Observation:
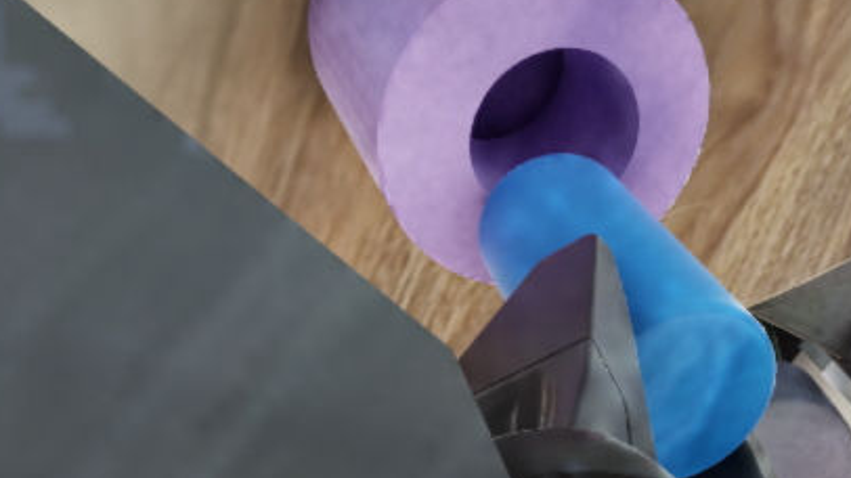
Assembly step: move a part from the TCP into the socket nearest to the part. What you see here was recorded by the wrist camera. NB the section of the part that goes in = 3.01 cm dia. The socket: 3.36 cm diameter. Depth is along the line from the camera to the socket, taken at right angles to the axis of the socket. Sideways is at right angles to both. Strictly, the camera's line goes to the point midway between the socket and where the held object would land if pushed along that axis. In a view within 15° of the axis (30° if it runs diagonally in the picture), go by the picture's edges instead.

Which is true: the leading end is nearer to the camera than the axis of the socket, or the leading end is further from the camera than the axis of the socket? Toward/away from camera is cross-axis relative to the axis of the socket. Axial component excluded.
further

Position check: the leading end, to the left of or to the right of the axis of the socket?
left

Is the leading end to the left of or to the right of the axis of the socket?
left

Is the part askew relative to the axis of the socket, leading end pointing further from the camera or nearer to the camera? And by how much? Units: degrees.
further, 9 deg

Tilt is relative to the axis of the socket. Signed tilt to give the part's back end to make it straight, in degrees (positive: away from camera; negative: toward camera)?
+9°
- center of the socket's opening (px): [558, 138]
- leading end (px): [554, 227]
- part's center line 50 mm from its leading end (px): [656, 365]
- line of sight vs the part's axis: 30 deg
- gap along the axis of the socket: 4.4 mm
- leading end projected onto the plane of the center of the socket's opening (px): [545, 216]
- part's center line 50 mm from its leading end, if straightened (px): [682, 389]
